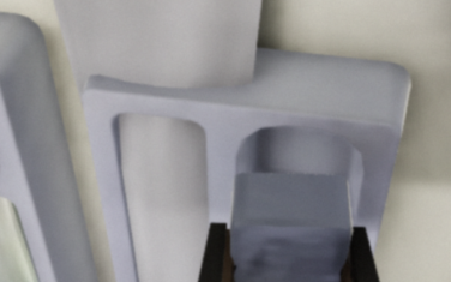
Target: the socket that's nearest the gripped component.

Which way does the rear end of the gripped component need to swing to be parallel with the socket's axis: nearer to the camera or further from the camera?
nearer
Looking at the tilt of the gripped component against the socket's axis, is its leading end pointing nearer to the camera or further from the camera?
nearer
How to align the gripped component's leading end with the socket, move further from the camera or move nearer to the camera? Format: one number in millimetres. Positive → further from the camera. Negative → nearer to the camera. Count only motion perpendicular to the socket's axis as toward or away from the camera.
16.7
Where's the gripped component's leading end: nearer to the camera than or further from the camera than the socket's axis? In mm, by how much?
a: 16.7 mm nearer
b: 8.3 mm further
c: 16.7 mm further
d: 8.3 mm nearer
a
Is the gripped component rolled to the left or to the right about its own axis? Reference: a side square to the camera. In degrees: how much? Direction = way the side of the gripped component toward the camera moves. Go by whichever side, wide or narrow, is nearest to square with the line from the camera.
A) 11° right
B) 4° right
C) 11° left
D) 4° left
B
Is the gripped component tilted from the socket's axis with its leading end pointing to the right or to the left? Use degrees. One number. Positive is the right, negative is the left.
-8
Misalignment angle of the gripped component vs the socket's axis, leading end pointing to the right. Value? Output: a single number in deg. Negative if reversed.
-8
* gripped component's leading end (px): (287, 210)
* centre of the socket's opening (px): (298, 184)
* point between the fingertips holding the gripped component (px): (285, 265)
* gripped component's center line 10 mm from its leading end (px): (288, 242)
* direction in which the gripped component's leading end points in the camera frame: [0.01, -0.74, 0.67]
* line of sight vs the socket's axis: 44°
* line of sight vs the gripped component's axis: 51°
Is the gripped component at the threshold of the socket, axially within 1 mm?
no
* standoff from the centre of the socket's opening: 27.6 mm
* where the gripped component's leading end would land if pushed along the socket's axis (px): (298, 141)
